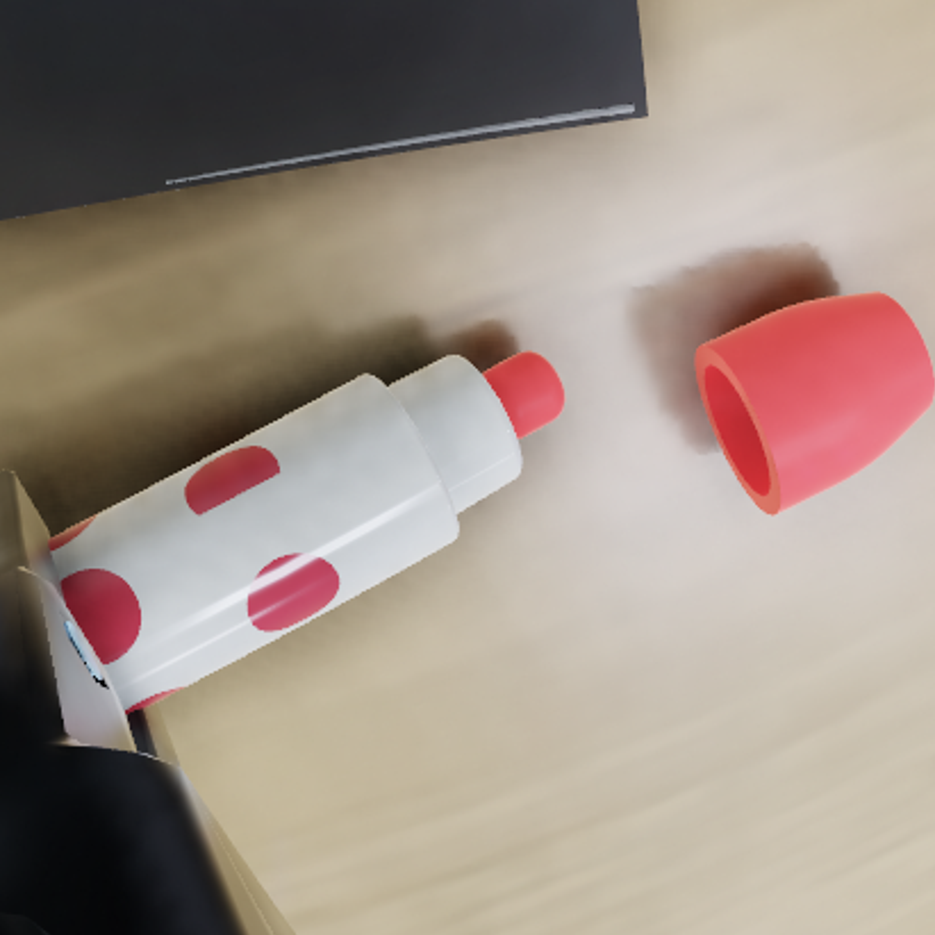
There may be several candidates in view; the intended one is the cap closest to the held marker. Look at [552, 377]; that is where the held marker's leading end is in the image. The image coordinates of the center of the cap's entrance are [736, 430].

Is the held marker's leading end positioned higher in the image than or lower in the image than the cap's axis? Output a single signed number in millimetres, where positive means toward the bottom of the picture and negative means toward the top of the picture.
-11.6
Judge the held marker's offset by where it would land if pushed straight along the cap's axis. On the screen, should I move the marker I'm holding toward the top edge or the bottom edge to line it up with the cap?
bottom
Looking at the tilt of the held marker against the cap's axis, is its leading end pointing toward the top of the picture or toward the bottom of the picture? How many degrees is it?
Up, 6 degrees
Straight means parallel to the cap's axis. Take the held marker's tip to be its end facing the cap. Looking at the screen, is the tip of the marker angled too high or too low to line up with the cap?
Too high
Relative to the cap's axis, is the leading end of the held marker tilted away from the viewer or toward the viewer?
Away
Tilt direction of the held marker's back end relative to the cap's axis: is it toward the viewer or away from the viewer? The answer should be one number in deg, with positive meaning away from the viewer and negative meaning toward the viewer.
-10
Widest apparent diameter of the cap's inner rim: 142 px
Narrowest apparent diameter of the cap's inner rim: 36 px
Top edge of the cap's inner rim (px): [708, 364]
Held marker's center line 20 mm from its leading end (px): [363, 482]
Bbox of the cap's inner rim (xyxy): [704, 364, 770, 496]
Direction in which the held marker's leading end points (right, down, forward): [0.88, -0.46, 0.13]
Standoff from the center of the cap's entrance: 14.2 mm
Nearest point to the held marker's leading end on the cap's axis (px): [601, 493]
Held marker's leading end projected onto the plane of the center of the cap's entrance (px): [688, 316]
